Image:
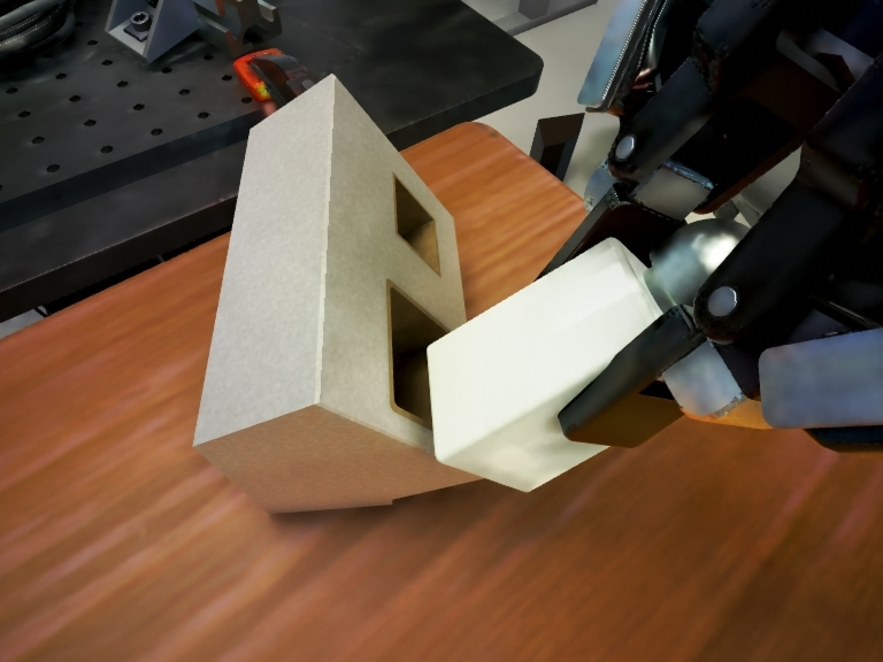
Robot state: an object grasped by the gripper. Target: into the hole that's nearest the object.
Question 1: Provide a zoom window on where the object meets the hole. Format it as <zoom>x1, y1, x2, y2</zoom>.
<zoom>333, 112, 883, 662</zoom>
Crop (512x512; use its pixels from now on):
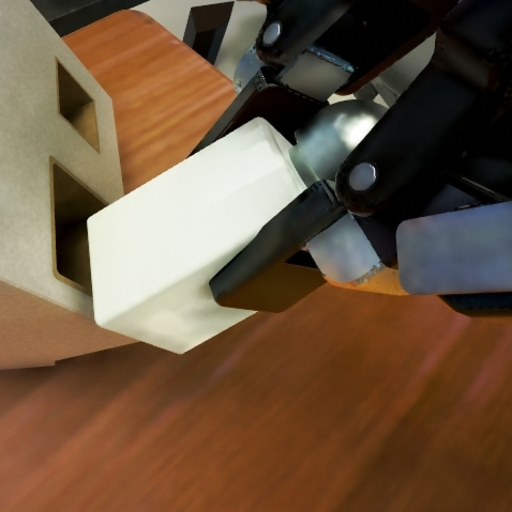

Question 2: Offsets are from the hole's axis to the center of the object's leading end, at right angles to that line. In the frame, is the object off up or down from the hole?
down

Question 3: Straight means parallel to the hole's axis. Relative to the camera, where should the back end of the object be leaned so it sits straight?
Away from the camera

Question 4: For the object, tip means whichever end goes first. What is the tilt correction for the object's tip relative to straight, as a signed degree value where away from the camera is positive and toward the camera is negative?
-11°

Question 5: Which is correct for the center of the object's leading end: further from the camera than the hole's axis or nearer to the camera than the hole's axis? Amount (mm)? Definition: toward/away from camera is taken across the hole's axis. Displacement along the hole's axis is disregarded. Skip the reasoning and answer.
Nearer, 0.8 mm

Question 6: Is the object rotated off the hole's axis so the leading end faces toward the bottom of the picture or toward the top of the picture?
Down

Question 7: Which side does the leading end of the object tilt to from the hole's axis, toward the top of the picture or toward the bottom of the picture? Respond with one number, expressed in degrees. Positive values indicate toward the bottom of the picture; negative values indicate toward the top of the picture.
12

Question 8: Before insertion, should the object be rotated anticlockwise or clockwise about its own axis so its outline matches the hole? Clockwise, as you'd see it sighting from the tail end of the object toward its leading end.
Anticlockwise
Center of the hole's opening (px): [88, 236]
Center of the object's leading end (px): [132, 286]
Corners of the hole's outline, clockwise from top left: [52, 161], [111, 209], [121, 306], [56, 272]
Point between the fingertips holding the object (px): [221, 238]
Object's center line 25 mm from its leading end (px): [199, 247]
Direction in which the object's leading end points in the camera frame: [-0.69, 0.51, 0.52]
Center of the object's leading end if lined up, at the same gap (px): [114, 227]
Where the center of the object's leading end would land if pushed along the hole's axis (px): [105, 294]
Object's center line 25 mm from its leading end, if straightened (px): [213, 263]
